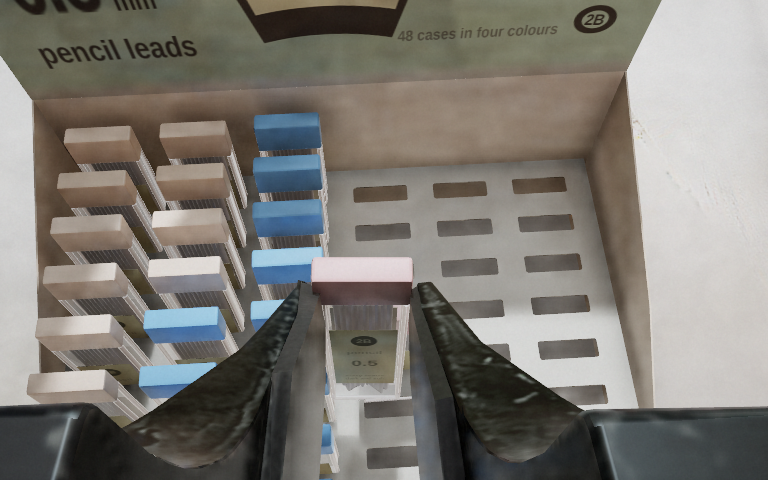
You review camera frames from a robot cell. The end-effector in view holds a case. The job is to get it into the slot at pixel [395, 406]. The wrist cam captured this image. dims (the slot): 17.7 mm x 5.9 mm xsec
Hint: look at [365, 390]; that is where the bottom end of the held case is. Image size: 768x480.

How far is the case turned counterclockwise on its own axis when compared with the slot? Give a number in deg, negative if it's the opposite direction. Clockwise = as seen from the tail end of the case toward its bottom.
-3
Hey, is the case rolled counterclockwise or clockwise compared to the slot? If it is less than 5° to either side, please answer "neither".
neither
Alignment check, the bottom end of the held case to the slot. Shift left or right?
Right
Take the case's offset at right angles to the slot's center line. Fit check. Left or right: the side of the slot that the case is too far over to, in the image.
Left
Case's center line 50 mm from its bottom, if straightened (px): [360, 322]
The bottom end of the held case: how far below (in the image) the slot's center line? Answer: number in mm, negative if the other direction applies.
0.4
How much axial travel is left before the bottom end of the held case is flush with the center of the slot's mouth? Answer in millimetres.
Can't tell exactly from nearly end-on: about 4 to 27 mm. A look from the side would help.
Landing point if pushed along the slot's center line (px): [366, 408]
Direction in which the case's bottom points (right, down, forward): [-0.01, 0.47, 0.88]
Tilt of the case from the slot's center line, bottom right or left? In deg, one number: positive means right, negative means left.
-1
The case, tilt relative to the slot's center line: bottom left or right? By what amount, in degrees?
Left, 1°
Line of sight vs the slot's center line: 15°
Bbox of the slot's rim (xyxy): [364, 395, 426, 418]
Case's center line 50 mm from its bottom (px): [363, 318]
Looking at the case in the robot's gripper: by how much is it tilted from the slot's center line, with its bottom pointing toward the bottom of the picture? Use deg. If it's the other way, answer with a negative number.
1
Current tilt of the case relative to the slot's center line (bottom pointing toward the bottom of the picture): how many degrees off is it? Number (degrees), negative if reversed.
1
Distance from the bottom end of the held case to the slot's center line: 8.1 mm
